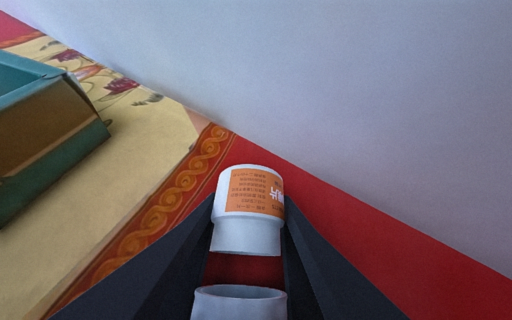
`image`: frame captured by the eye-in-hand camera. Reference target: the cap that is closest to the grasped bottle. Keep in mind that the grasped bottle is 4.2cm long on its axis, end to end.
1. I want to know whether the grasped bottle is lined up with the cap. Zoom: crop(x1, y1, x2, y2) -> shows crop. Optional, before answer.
crop(150, 100, 370, 320)
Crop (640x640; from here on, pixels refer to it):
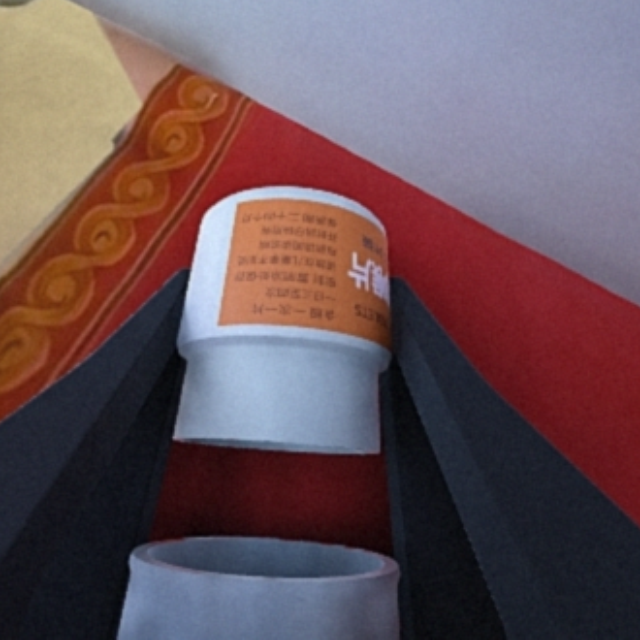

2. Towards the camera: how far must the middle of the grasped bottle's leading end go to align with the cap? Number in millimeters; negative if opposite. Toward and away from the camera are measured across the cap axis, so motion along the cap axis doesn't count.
-2.3
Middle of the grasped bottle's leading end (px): (277, 446)
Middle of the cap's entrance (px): (266, 554)
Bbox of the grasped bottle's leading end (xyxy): [173, 437, 379, 454]
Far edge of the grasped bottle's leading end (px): (276, 450)
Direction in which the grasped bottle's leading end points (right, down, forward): [-0.05, 0.84, -0.55]
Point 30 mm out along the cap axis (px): (281, 358)

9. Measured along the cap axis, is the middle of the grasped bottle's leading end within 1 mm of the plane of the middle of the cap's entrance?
No
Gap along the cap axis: 14.9 mm
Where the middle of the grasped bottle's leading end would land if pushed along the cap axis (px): (268, 556)
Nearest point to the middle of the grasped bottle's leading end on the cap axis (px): (275, 447)
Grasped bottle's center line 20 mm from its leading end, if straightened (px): (285, 330)
